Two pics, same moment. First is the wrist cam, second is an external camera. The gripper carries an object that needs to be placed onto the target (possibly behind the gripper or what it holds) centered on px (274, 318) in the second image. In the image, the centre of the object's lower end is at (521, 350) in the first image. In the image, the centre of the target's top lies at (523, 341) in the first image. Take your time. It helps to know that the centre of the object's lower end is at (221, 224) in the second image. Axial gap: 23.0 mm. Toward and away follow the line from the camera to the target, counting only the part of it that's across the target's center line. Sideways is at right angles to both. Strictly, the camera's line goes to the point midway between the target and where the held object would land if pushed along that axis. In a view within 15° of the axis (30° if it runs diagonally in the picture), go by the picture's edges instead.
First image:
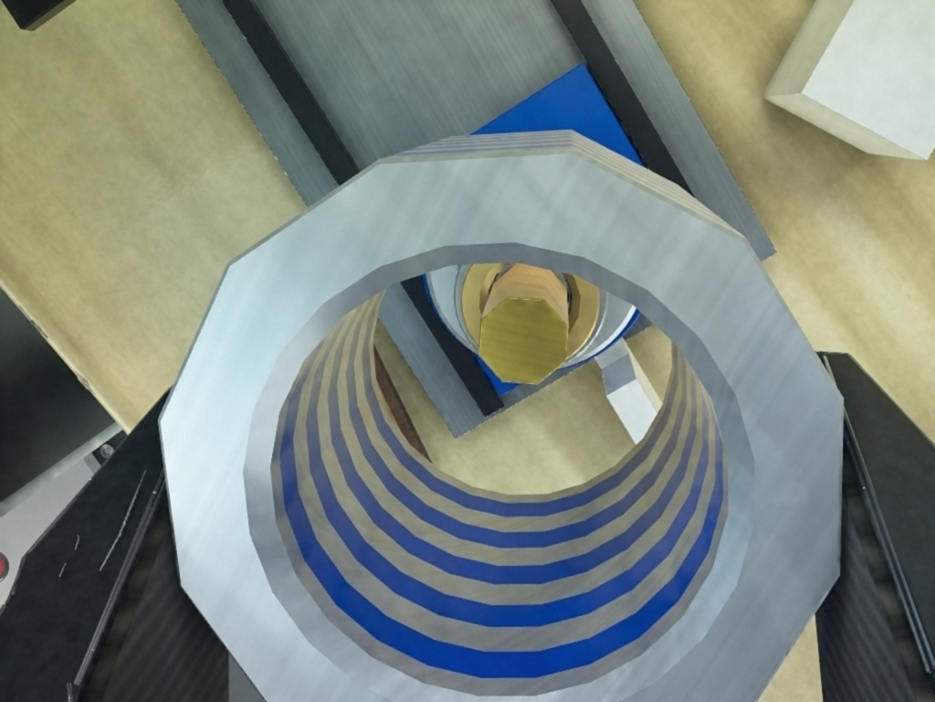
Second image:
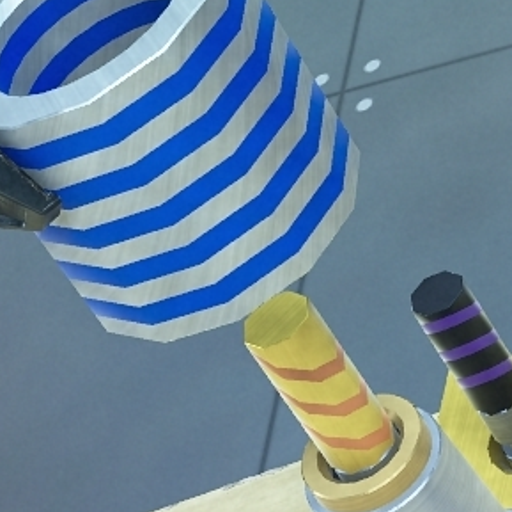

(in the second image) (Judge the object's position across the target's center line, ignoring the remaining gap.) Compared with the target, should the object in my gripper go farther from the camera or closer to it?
It should go farther from the camera.
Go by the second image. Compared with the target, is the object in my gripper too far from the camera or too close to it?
It's too close to the camera.
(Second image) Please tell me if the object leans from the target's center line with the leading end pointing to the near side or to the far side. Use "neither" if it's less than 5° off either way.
neither
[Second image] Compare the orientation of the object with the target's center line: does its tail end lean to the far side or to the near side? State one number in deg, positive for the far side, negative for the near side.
1
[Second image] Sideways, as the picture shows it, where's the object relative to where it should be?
Too far right
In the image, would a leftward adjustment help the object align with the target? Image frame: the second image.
Yes
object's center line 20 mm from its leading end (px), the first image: (512, 401)
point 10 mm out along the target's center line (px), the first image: (520, 358)
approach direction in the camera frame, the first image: [0.08, -0.21, 0.97]
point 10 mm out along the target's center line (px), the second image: (245, 276)
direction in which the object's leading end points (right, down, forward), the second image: [0.45, 0.71, 0.54]
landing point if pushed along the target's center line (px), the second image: (290, 325)
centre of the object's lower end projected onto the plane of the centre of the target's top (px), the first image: (527, 312)
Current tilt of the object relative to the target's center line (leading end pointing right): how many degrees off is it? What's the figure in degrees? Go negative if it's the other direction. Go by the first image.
1
